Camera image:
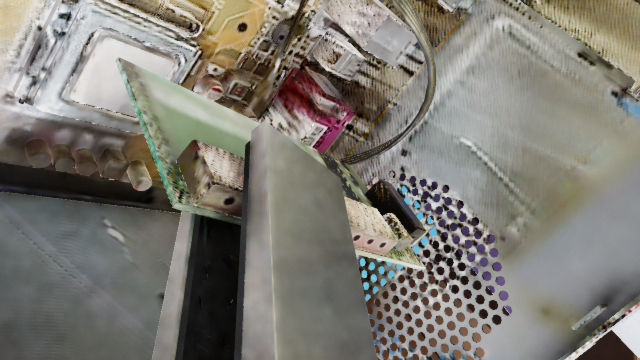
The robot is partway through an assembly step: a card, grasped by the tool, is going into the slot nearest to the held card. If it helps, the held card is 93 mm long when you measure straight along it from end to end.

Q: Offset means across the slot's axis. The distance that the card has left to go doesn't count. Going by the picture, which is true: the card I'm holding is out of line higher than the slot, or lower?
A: lower
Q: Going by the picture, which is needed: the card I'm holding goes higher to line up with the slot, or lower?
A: higher
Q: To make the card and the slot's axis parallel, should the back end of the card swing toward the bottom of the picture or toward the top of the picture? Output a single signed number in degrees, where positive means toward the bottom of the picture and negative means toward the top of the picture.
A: 6
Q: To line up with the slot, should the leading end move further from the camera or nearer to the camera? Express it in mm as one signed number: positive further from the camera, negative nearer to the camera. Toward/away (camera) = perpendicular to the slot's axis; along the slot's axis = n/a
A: 10.6
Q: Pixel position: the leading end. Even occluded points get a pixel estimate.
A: [392, 206]
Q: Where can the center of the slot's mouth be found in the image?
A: [458, 194]
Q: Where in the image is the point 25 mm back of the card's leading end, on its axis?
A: [349, 189]
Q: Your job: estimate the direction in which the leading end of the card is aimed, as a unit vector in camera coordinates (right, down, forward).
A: [0.62, 0.25, 0.75]
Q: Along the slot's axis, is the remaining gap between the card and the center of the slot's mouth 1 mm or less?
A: no
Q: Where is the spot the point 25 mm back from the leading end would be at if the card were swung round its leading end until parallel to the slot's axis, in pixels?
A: [347, 197]
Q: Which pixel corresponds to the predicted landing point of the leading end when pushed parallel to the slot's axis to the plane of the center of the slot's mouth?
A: [474, 223]
